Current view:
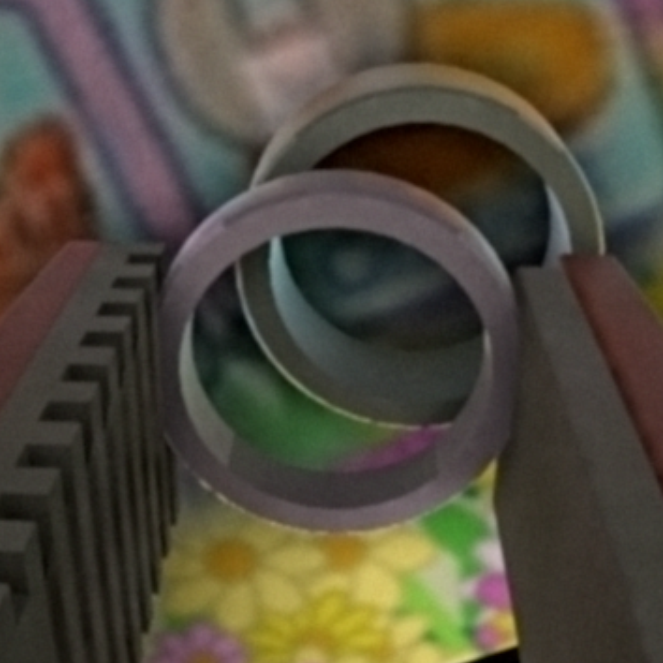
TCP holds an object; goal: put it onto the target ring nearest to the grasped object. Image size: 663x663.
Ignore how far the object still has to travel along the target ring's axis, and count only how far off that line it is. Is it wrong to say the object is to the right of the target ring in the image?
Yes
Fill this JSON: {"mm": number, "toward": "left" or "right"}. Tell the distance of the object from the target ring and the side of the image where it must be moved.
{"mm": 5.8, "toward": "right"}
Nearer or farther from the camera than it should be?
farther
